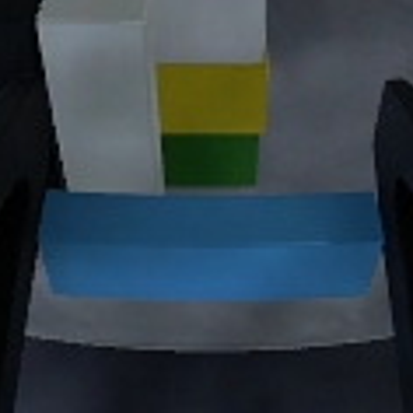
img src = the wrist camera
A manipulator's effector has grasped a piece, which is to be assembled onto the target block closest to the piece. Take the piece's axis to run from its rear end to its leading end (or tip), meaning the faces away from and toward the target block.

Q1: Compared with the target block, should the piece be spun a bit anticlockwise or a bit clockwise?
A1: anticlockwise

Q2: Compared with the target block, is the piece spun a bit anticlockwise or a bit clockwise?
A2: clockwise

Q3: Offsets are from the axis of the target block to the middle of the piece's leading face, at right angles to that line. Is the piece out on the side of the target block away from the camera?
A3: Yes

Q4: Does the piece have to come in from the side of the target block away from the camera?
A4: Yes
